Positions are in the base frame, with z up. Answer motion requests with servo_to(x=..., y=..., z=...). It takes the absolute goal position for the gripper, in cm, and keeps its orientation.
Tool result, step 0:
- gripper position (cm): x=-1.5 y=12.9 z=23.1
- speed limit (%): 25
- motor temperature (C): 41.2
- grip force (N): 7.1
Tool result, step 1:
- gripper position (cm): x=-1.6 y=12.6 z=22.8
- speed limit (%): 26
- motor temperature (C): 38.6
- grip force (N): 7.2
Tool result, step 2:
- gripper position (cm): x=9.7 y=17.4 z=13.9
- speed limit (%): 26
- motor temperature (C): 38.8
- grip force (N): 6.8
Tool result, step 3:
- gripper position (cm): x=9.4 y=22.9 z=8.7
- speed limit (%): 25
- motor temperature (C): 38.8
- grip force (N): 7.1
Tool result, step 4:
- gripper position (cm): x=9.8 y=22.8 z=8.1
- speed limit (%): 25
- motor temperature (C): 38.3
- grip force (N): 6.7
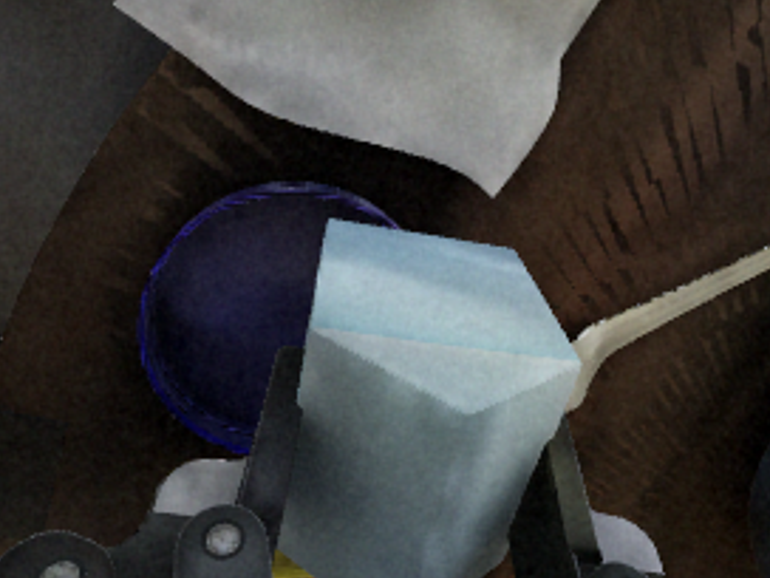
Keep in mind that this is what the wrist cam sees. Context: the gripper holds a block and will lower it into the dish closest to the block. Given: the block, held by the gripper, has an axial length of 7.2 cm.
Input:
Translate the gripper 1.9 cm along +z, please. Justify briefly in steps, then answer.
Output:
Now at x=9.8 y=22.8 z=8.1
Move by x=0.0 y=0.0 z=1.9
x: 9.8 + 0.0 = 9.8
y: 22.8 + 0.0 = 22.8
z: 8.1 + 1.9 = 10.0
Answer: servo_to(x=9.8, y=22.8, z=10.0)

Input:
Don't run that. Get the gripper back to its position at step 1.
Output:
servo_to(x=-1.6, y=12.6, z=22.8)

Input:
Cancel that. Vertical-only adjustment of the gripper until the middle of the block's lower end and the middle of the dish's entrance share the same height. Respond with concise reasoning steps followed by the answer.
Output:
Now at x=9.8 y=22.8 z=8.1
Move by x=0.0 y=0.0 z=-3.0
x: 9.8 + 0.0 = 9.8
y: 22.8 + 0.0 = 22.8
z: 8.1 - 3.0 = 5.1
Answer: servo_to(x=9.8, y=22.8, z=5.1)
